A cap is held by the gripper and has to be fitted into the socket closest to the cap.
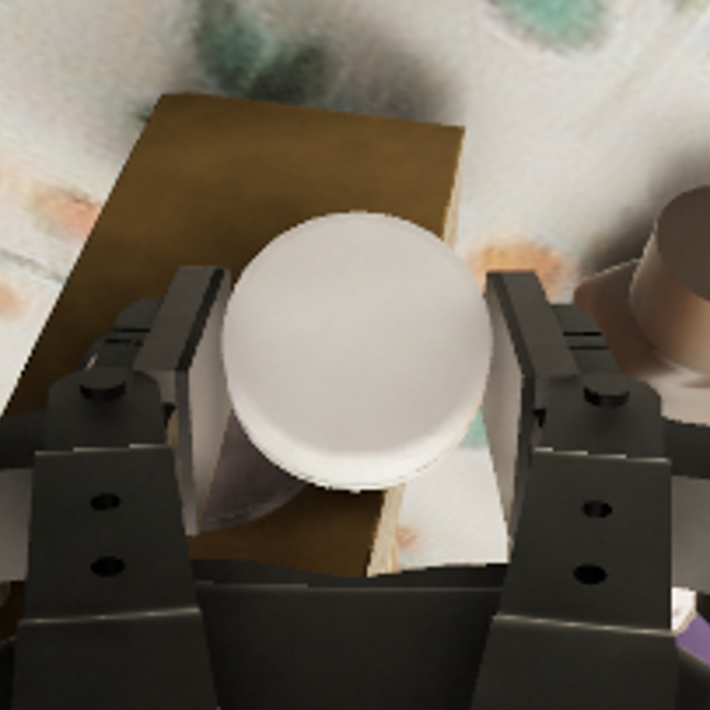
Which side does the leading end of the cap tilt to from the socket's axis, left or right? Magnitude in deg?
2 degrees right

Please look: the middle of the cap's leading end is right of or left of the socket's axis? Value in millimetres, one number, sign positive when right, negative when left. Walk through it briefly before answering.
Leading end at [356, 362], socket at [198, 406]
Gap along the axis ≈ 9.4 mm
Pushed straight in, it lands at [357, 399]
Its miss has a component of 158.5 px right
Scale that way ≈ 6.64 px/mm
Offset = 158.5 / 6.64 = 23.9 mm
So: 23.9

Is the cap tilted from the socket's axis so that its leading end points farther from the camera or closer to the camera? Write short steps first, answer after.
If it were straight, the cap would be seen about 36° from end-on
It's seen about 16° from end-on
Its back end leans 36 - 16 = 20° closer to the camera, so its leading end points farther from the camera
So: farther
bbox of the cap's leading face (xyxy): [226, 241, 487, 491]
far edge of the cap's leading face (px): [338, 243]
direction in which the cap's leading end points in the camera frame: [0.05, 0.45, 0.89]
